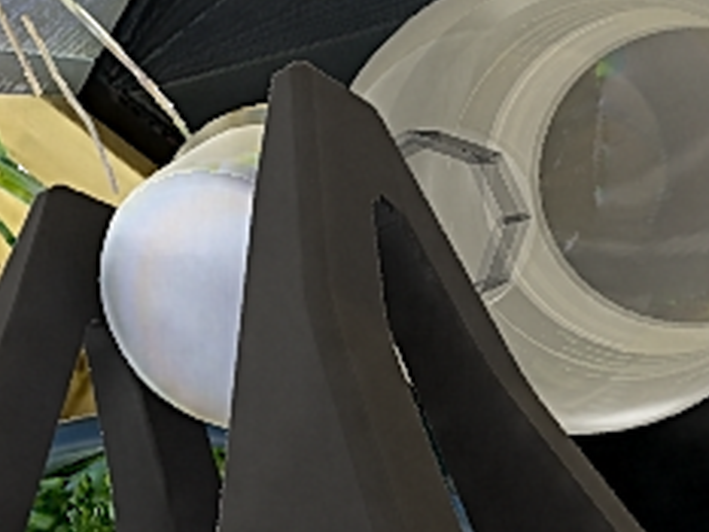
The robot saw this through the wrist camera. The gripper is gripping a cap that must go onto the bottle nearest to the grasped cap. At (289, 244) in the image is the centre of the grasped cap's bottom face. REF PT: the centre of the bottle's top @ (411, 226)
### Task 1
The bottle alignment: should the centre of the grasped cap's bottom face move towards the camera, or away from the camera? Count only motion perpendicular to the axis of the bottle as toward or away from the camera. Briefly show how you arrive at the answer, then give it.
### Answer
Leading end at (289, 244), bottle at (411, 226)
Gap along the axis ≈ 33.6 mm
Pushed straight on, it lands at (387, 227)
Its miss has a component of 23.9 px away from the camera
Scale that way ≈ 7.02 px/mm
Offset = 23.9 / 7.02 = 3.4 mm
Answer: towards
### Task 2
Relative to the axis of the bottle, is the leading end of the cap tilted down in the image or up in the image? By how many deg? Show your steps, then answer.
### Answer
Leading end at (289, 244)
10 mm back along its center line: (253, 276)
If it were straight, that would be at (252, 250)
The difference has a component of 25.7 px down in the image
At about 9.38 px/mm, that's 25.7 / 9.38 = 2.7 mm
Its back end leans asin(2.7 / 10) = 16° that way, so its leading end points up in the image
Answer: up, 16 deg
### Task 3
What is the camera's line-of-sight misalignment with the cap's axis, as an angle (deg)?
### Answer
31 deg
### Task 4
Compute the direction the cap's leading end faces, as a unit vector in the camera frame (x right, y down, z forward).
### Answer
[0.40, -0.34, 0.85]
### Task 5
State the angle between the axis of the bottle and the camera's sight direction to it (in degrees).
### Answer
19 deg
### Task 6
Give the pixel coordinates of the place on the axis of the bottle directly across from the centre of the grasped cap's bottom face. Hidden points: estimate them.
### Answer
(317, 243)
